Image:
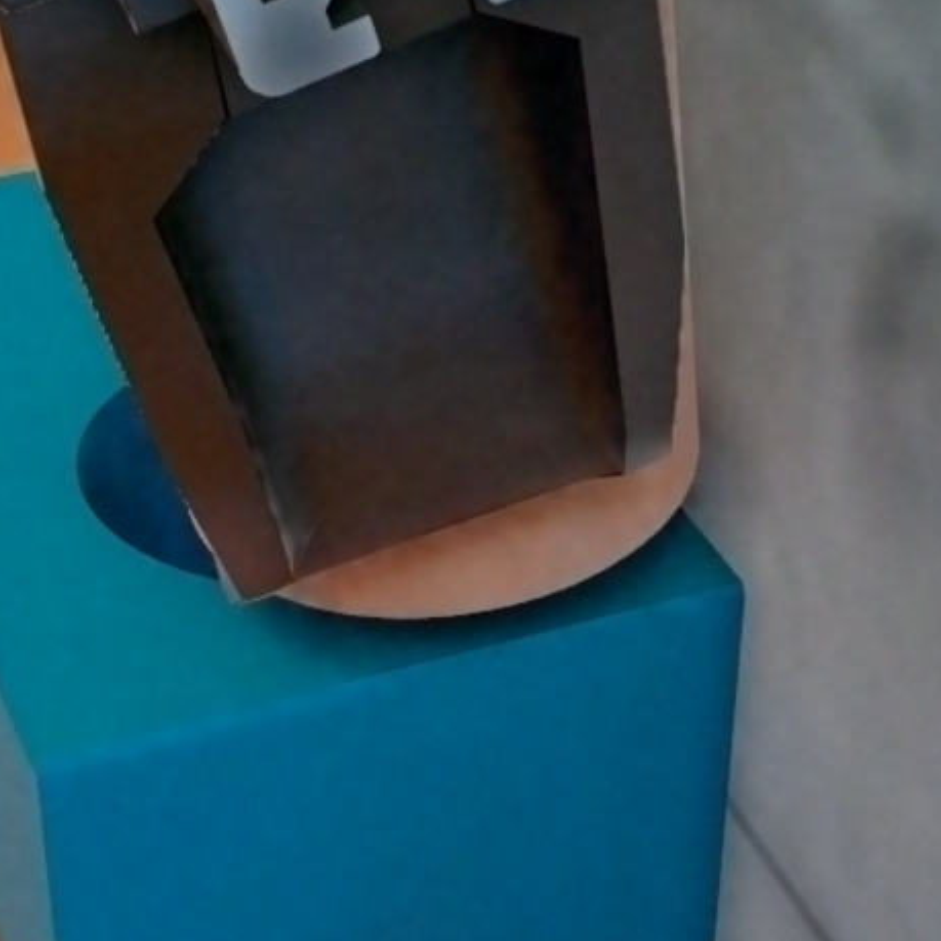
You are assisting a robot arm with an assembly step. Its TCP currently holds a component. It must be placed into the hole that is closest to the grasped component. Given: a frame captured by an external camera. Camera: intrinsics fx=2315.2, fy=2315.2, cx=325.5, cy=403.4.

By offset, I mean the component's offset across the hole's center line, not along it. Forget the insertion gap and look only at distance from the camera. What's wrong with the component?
Too close to the camera.
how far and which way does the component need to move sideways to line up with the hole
7.0 mm left
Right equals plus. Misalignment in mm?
7.0 mm
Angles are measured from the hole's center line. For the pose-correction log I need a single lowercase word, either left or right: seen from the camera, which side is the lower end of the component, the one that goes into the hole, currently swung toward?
right
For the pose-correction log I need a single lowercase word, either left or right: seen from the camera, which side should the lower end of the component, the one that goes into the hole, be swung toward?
left
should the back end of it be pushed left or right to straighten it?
right
